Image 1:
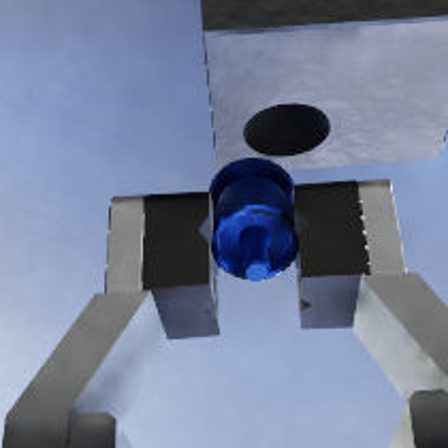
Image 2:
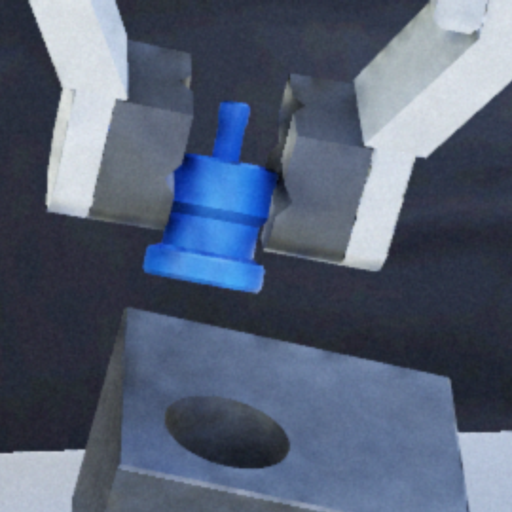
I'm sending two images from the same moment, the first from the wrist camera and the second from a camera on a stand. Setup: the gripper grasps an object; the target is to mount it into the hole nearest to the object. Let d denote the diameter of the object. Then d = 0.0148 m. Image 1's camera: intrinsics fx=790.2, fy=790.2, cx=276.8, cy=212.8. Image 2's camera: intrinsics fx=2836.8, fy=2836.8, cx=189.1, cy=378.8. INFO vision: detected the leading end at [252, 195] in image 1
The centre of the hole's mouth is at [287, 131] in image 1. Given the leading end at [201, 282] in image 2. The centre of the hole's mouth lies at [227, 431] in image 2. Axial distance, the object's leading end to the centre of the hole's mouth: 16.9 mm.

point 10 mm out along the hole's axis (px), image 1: [292, 175]
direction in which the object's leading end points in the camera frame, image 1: [-0.05, -0.51, 0.86]
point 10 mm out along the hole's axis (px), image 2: [247, 364]
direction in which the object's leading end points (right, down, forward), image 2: [-0.18, 0.98, 0.05]
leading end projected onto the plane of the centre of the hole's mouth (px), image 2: [168, 396]
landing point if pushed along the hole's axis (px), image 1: [245, 116]

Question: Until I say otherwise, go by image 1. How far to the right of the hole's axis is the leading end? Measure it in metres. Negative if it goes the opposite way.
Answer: -0.0073

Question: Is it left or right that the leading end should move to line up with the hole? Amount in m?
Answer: 0.0073 m right

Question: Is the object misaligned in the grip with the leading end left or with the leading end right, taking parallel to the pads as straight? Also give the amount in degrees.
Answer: 0°

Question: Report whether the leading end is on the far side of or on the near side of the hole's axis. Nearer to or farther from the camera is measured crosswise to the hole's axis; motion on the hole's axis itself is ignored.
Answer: near side

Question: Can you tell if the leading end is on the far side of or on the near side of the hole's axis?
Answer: near side

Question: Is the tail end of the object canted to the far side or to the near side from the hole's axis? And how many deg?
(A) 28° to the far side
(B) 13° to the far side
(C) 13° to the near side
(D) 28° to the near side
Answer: D

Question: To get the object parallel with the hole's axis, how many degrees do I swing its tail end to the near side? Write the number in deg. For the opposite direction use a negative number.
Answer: -28

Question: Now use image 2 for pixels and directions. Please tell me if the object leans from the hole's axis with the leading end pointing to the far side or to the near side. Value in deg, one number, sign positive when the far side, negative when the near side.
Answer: -27

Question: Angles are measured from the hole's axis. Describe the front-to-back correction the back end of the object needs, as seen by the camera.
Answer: Leaning toward the camera
